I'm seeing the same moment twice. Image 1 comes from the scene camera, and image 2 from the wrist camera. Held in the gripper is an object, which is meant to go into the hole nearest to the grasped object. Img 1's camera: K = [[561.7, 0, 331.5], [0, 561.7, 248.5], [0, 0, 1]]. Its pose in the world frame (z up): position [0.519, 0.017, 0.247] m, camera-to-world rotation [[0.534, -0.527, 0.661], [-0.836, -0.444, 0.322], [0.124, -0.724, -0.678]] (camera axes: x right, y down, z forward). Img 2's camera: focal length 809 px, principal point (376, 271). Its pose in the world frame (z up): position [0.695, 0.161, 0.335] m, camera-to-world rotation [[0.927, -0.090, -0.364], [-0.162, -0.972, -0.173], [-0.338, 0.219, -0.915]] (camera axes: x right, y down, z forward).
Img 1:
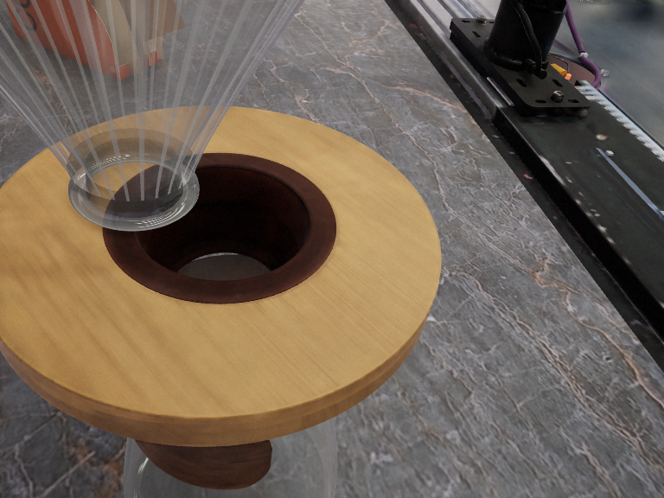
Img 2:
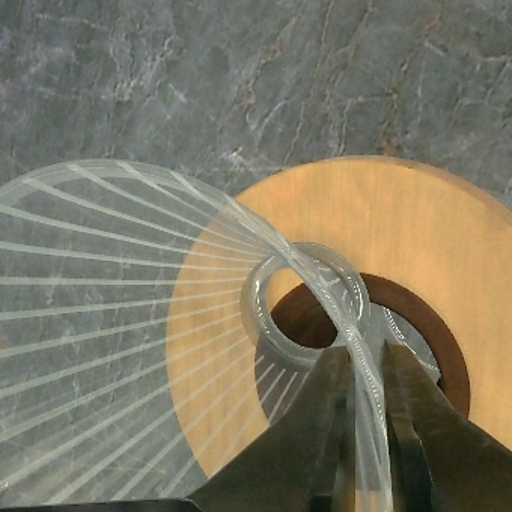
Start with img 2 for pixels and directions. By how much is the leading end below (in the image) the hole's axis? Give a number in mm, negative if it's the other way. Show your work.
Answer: Leading end at (311, 302), hole at (357, 384)
Gap along the axis ≈ 1.3 mm
Pushed straight in, it lands at (313, 301)
Its miss has a component of 78.4 px toward the top of the picture
Scale that way ≈ 3.57 px/mm
Offset = 78.4 / 3.57 = 22.0 mm
Final answer: -22.0
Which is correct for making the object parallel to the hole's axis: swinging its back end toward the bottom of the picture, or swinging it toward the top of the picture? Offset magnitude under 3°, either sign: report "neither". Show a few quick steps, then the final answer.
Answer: Leading end at (311, 302)
50 mm back along its center line: (216, 373)
If it were straight, that would be at (212, 363)
The difference has a component of 8.8 px toward the bottom of the picture
At about 4.55 px/mm, that's 8.8 / 4.55 = 1.9 mm
Its back end leans asin(1.9 / 50) = 2° that way, so its leading end points toward the top of the picture
Final answer: neither
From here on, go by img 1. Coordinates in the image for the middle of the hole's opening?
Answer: (223, 216)
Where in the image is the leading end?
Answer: (136, 191)
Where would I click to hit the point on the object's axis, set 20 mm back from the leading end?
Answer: (130, 128)
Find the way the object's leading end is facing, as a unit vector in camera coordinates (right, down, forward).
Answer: [-0.16, 0.71, 0.68]
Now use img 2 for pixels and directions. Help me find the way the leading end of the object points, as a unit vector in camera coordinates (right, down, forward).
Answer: [0.32, -0.26, 0.91]
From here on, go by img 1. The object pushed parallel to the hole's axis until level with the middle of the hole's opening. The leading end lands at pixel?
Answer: (136, 195)
